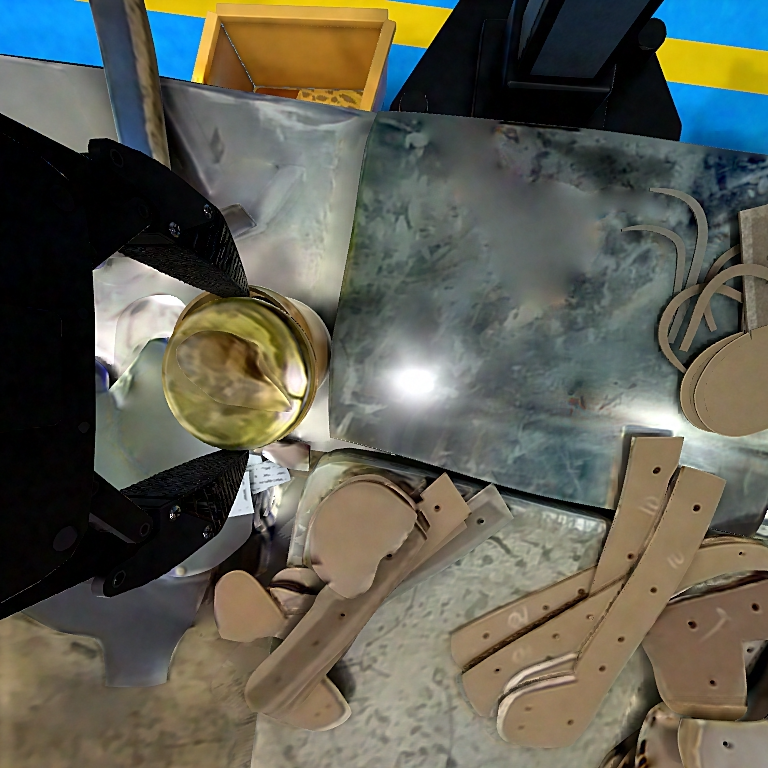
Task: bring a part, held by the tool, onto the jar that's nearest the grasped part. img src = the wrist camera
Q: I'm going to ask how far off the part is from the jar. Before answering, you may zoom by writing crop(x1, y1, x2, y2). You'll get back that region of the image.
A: crop(130, 260, 400, 530)
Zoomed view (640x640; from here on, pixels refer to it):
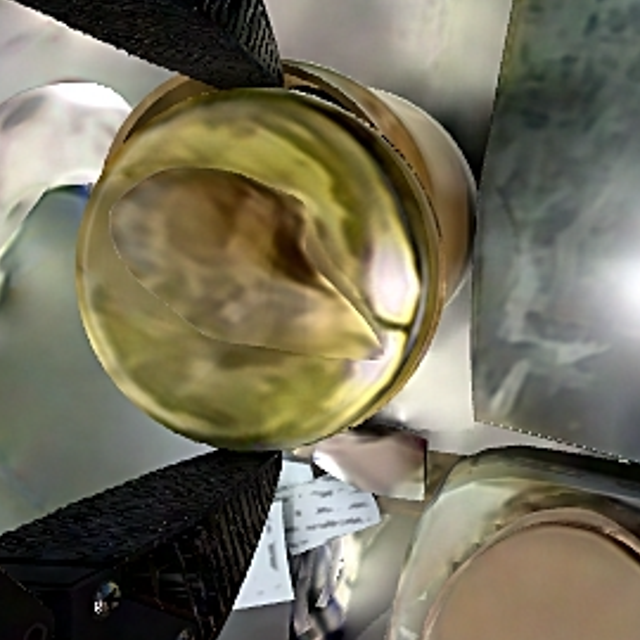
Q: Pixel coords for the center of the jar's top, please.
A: [251, 220]
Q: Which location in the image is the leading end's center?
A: [272, 270]
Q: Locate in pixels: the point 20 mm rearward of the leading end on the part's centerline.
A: [227, 269]
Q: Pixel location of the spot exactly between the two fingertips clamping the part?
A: [291, 271]
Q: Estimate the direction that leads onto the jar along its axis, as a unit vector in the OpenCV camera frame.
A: [0.04, -0.12, 0.99]
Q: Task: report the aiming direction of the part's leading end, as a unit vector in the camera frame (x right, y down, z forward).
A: [0.05, -0.01, 1.00]
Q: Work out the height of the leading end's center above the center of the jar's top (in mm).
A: 8.5
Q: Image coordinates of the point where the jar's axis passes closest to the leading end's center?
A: [233, 221]
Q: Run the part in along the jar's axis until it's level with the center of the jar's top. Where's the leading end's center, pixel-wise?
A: [288, 268]
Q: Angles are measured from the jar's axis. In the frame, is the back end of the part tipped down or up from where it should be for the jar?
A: up
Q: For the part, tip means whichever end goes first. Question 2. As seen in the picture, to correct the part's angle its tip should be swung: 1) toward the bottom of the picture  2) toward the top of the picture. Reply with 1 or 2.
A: 2
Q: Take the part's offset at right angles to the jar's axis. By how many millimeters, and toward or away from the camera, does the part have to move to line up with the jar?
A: 7.6 mm away from the camera.
